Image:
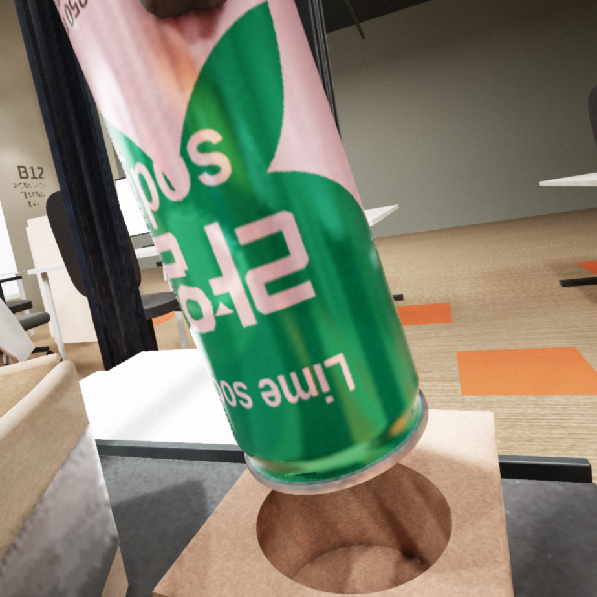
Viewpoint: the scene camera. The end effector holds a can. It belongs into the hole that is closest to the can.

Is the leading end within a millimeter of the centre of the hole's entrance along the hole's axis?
no
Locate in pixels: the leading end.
(334, 427)
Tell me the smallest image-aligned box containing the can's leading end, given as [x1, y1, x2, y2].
[247, 378, 429, 496]
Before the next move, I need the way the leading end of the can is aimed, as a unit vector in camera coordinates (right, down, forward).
[0.35, 0.93, 0.15]
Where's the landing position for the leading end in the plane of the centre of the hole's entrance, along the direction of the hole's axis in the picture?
(347, 510)
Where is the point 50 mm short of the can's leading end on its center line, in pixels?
(271, 260)
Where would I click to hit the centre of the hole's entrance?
(349, 511)
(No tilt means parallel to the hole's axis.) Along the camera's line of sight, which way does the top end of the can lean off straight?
Toward the camera
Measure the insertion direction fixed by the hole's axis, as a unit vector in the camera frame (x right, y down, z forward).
[0.17, 0.98, 0.12]
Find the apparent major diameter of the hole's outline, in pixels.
196 px
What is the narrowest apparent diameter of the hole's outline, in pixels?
137 px
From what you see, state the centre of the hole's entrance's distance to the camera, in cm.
14.5 cm
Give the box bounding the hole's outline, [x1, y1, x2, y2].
[256, 457, 452, 594]
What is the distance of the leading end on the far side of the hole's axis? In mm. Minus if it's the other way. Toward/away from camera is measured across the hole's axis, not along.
0
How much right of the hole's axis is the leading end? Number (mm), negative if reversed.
-1
